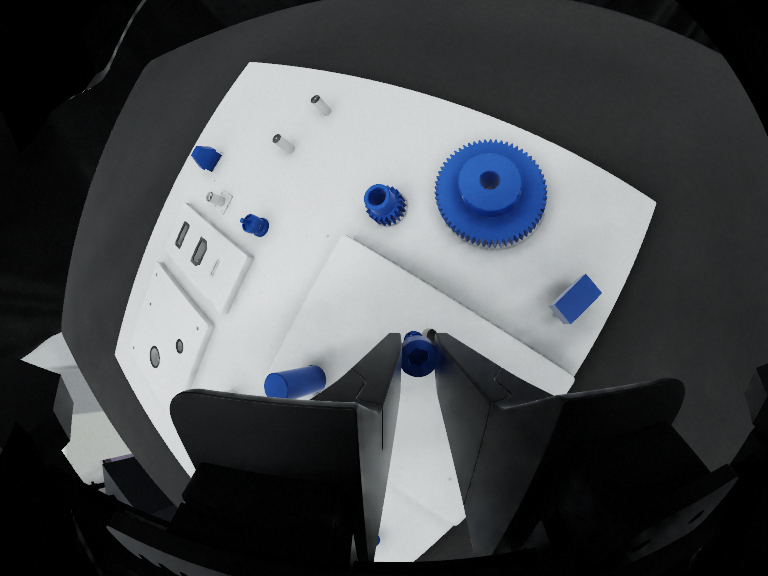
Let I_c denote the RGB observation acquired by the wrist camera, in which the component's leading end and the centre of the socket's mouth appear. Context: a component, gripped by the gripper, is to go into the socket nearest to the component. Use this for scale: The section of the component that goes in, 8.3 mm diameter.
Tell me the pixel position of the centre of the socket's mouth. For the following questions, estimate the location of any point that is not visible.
(429, 337)
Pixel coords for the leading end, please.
(413, 340)
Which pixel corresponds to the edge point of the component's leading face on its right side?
(423, 339)
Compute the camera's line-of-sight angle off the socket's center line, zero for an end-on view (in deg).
13
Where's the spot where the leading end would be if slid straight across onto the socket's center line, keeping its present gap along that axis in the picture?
(412, 340)
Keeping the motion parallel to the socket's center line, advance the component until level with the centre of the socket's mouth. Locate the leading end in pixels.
(430, 337)
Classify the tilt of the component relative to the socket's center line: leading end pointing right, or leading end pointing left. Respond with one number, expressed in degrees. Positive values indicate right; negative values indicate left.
-18
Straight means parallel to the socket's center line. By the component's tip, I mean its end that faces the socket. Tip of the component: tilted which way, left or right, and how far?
18° to the left
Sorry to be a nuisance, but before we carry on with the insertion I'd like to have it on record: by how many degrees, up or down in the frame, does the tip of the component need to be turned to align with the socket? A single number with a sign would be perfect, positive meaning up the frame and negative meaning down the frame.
-10°
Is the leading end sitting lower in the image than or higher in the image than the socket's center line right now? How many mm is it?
0.0 mm
